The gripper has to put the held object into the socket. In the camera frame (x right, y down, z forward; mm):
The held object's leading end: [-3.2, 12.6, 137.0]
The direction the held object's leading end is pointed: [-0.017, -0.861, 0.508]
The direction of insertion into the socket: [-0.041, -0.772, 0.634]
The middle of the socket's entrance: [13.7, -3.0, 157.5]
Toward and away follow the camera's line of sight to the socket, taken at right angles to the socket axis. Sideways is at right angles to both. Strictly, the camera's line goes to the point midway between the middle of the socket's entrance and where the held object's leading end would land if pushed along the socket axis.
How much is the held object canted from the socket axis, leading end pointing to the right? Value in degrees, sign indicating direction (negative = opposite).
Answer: 2
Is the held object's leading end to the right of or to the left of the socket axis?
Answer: left
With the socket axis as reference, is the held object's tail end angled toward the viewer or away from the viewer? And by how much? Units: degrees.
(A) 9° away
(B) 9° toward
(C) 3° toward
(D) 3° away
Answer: A
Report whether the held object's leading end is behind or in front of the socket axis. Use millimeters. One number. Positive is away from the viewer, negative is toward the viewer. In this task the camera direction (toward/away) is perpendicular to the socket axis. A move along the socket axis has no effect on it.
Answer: -7.2
